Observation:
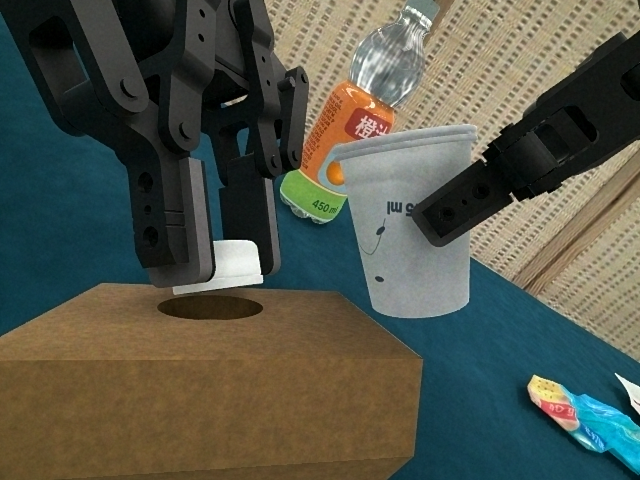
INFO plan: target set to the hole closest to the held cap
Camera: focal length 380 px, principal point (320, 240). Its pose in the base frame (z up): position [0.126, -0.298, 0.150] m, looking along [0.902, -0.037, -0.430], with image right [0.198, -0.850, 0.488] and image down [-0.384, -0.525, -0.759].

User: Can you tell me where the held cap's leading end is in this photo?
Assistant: (220, 290)
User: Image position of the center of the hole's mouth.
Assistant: (212, 306)
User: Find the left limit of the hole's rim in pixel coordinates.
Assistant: (157, 305)
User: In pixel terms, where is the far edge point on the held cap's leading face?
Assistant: (221, 289)
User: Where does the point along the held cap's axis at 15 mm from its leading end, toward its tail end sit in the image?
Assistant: (215, 248)
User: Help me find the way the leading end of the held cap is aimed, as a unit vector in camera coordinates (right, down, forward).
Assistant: [0.14, 0.99, -0.09]
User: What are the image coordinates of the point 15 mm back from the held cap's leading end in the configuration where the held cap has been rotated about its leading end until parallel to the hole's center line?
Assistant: (222, 248)
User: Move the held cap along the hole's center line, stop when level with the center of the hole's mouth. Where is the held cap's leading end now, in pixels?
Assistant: (219, 305)
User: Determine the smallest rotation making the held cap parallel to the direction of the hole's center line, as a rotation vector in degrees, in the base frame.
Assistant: [13, -7, -1]
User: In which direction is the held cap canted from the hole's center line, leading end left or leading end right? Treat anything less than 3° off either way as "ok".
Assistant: Right
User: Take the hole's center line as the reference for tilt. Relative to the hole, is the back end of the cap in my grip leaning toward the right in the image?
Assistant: No
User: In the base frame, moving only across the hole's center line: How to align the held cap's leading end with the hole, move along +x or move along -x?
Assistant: -x
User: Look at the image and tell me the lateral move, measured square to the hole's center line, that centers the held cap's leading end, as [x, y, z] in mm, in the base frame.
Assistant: [-2.1, 1.8, -0.1]
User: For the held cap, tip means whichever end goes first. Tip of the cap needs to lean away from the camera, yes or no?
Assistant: Yes
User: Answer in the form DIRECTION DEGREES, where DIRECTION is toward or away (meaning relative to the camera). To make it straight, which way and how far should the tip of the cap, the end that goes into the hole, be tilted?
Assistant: away 11
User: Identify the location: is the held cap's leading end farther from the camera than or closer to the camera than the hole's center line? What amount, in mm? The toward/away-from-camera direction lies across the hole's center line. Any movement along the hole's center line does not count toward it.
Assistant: Farther, 1 mm
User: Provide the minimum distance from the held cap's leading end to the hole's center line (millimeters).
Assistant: 3 mm
